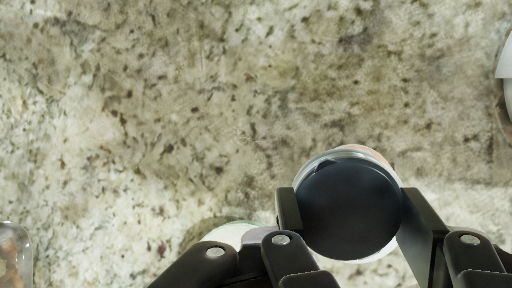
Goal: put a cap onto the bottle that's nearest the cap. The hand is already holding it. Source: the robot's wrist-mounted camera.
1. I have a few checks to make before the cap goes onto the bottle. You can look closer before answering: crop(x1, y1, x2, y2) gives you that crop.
crop(170, 18, 440, 288)
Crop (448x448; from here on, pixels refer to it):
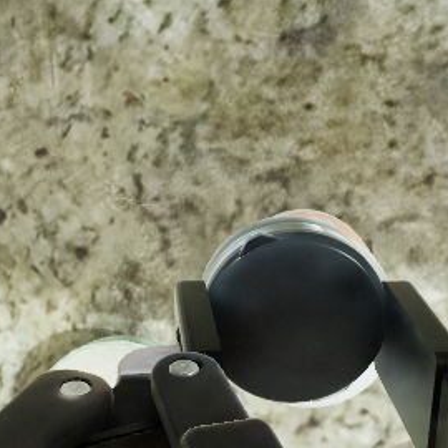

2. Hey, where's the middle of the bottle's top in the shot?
(304, 339)

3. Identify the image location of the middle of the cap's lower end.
(285, 297)

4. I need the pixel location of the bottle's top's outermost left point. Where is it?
(238, 336)

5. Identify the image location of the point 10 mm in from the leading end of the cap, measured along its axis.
(292, 315)

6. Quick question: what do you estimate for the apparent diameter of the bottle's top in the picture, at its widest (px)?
132

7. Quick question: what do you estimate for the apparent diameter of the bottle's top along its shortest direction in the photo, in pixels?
124

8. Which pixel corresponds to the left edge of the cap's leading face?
(198, 300)

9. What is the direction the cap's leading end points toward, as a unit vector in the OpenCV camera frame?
[0.03, -0.27, 0.96]

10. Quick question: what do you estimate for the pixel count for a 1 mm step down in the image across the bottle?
4.0

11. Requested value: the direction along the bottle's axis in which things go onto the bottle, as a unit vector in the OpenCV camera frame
[0.21, -0.07, 0.97]

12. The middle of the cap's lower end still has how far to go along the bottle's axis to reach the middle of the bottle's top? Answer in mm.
Can't tell exactly when looking along the axis: probably 4 to 24 mm. A look from the side would help.

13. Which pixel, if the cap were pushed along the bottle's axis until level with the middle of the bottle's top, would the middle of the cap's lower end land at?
(286, 289)

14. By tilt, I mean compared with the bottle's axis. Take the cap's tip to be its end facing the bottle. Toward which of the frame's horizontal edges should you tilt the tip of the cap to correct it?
Toward the bottom edge

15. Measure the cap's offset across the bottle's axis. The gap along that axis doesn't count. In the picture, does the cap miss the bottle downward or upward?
It misses upward in the picture.

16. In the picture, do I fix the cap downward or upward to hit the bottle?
Fix it downward in the picture.

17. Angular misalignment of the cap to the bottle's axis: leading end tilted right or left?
Left

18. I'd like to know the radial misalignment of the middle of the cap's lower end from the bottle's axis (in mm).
12.9
